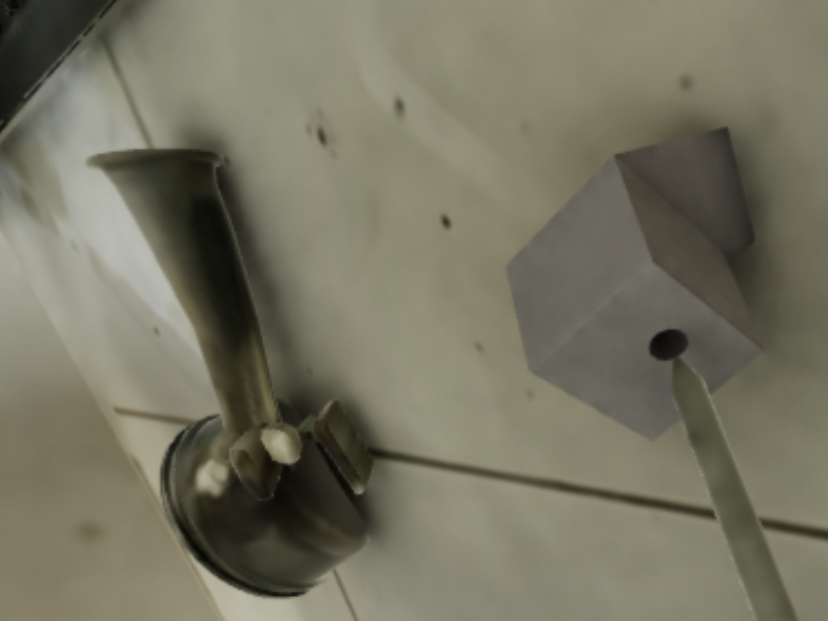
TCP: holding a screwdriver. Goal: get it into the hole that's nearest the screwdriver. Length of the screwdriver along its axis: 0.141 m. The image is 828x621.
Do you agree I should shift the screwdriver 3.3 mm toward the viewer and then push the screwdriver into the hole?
Not yet. That move goes the wrong way. Move the screwdriver 3.3 mm away from the viewer. Then slide it straight in.
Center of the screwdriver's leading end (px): (676, 359)
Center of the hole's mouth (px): (668, 345)
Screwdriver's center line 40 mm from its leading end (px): (761, 579)
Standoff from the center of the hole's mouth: 6.7 mm
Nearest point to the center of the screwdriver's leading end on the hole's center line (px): (679, 375)
